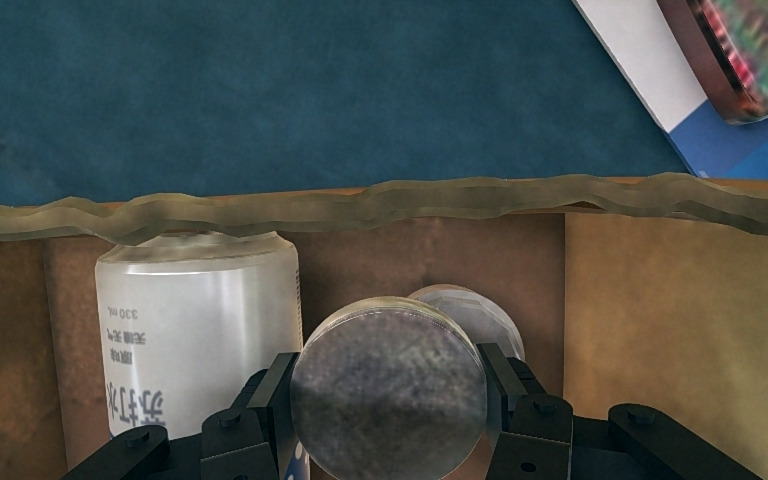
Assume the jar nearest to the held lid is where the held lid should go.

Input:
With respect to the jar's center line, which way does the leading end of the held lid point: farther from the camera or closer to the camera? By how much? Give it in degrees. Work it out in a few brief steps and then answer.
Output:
If it were straight, the held lid would be seen about 23° from end-on
It's seen about 26° from end-on
Its back end leans 26 - 23 = 3° farther from the camera, so its leading end points closer to the camera
Final answer: 3 deg closer

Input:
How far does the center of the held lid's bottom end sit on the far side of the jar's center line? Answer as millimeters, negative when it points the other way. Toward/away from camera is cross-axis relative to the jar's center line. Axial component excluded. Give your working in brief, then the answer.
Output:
Leading end at (388, 384), jar at (453, 370)
Gap along the axis ≈ 21.6 mm
Pushed straight on, it lands at (389, 360)
Its miss has a component of 19.4 px closer to the camera
Scale that way ≈ 2.78 px/mm
Offset = 19.4 / 2.78 = 7.0 mm
Final answer: -7.0
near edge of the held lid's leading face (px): (374, 296)
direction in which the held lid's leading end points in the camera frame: [0.01, -0.16, 0.99]
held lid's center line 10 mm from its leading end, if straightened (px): (388, 398)
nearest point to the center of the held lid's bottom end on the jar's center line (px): (462, 397)
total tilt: 4 deg
